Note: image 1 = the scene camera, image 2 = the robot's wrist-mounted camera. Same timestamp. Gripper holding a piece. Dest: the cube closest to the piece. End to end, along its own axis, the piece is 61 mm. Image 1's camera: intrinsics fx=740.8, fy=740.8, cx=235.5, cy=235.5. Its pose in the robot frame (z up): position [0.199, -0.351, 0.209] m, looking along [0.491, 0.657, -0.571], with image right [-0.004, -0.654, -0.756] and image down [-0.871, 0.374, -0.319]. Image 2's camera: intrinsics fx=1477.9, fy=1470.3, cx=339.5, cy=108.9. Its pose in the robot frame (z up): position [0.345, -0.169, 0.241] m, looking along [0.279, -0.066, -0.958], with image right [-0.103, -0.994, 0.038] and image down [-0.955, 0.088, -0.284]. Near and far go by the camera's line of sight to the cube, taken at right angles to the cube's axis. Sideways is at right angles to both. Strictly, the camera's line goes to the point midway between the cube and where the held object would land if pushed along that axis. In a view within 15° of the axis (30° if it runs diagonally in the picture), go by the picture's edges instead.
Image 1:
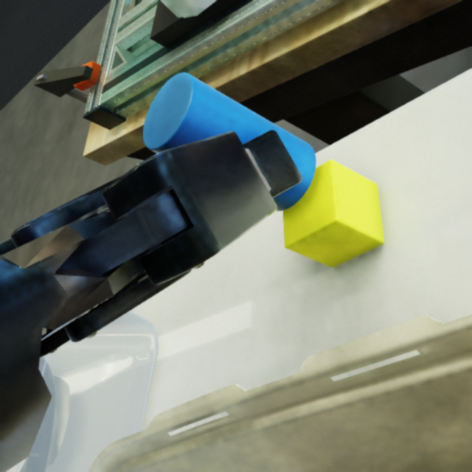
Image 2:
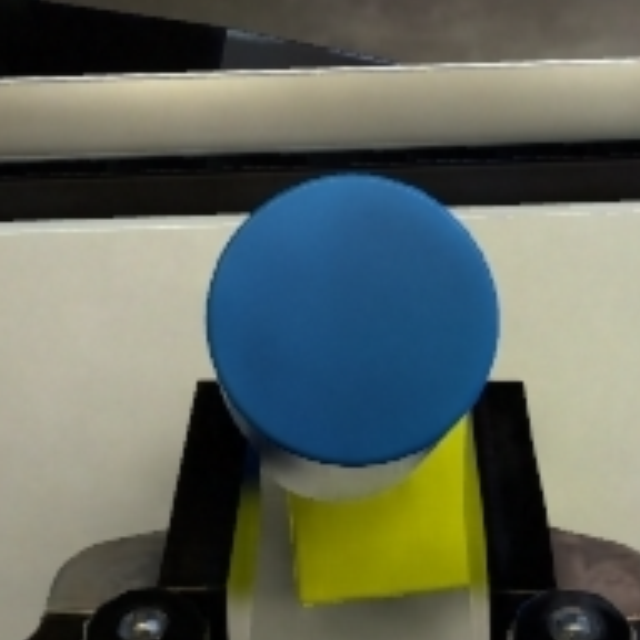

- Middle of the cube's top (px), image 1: (307, 203)
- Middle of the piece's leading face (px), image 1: (289, 176)
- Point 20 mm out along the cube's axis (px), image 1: (269, 184)
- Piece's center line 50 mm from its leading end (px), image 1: (191, 123)
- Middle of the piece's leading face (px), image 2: (338, 392)
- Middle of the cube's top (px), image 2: (389, 491)
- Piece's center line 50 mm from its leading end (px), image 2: (354, 335)
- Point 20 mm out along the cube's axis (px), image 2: (400, 486)
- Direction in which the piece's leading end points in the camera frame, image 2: [-0.04, 0.31, 0.95]
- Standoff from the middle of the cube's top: 3.0 mm
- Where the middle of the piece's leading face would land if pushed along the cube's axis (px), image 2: (337, 394)
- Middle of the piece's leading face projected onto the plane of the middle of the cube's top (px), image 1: (294, 179)
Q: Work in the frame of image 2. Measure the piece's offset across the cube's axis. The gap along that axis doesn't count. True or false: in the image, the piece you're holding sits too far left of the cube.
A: True
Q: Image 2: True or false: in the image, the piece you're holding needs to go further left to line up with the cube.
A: False
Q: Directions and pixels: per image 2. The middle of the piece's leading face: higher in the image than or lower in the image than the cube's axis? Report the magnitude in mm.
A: Higher, 13.4 mm
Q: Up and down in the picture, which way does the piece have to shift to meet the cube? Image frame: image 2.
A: Down
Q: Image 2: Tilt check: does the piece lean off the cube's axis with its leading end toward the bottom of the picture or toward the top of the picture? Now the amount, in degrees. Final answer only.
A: Down, 1°
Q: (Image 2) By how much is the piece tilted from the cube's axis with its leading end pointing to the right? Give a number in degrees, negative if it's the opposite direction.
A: 0
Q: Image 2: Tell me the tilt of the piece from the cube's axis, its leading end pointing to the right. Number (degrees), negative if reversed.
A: 0
